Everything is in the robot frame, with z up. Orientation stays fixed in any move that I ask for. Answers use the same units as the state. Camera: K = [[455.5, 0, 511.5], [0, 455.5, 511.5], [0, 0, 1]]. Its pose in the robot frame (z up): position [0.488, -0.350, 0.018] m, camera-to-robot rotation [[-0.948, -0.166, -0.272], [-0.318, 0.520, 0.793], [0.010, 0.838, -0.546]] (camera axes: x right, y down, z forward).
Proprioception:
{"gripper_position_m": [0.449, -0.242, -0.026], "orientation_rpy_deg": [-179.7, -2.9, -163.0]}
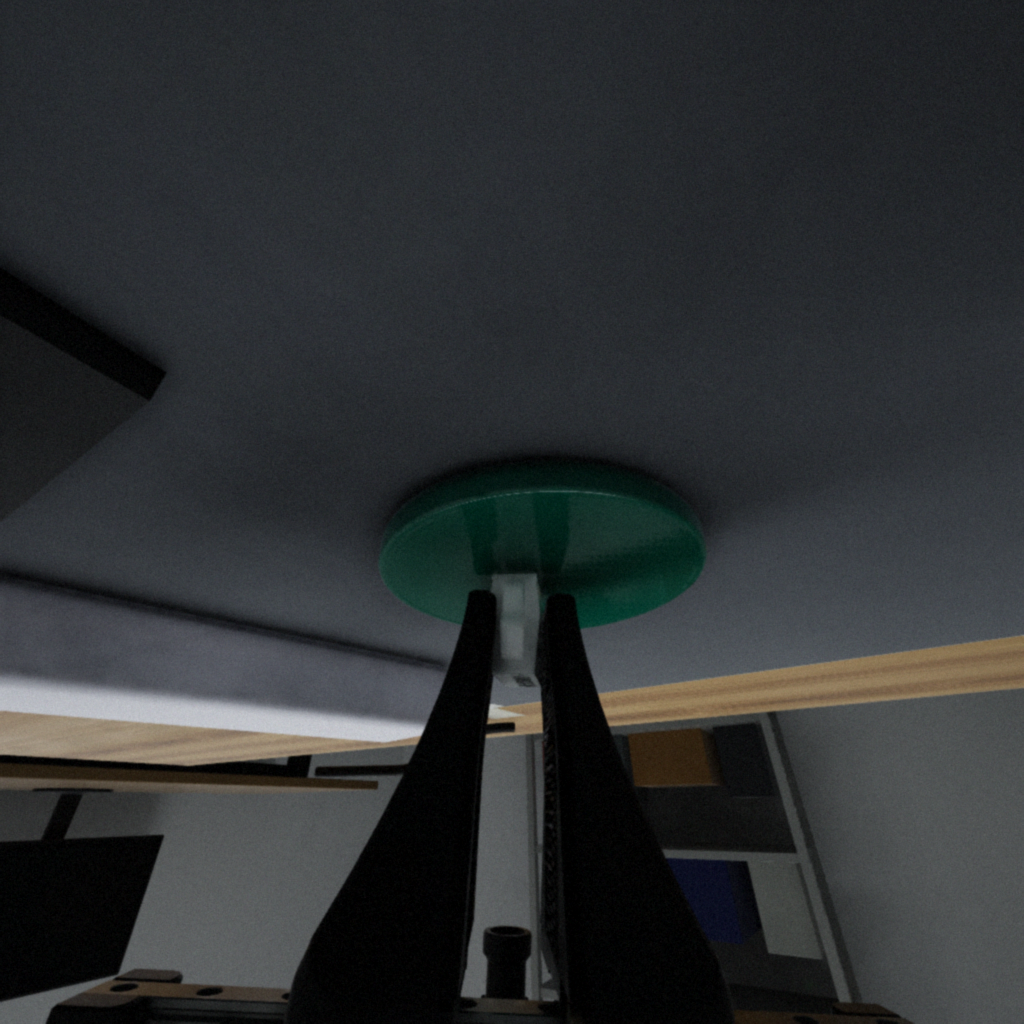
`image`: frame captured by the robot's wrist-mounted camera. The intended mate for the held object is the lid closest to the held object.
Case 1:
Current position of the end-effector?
[0.449, -0.242, -0.026]
